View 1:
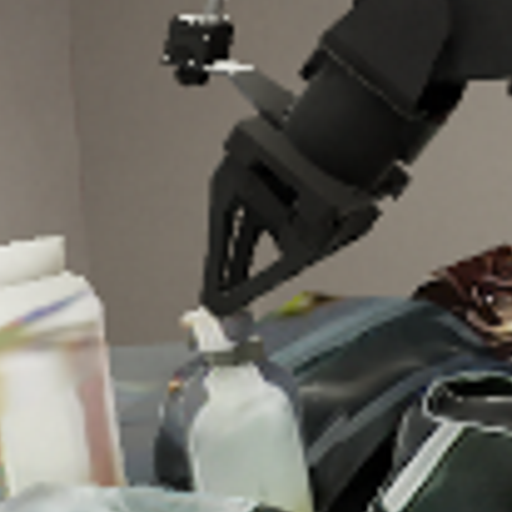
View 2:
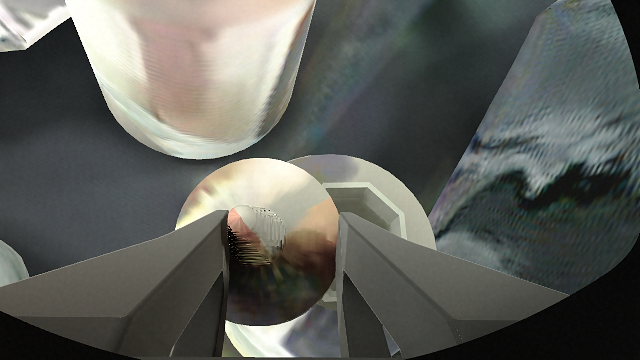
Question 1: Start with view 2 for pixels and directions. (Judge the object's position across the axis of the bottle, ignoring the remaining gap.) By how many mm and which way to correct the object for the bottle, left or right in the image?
22.3 mm right
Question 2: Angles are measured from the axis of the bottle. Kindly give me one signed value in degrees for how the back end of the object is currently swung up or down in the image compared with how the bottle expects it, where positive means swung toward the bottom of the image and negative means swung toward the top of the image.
+4°
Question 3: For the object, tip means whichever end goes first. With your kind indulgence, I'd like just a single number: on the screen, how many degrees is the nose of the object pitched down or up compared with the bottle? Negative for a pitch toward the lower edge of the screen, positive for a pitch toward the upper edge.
+4°
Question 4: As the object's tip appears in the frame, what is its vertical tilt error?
Tip tilted up
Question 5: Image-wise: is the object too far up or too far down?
Too far down
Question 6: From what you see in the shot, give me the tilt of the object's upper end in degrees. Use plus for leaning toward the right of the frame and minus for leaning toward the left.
-10°
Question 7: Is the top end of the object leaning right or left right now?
Left
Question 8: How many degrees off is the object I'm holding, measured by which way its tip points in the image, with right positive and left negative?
10°
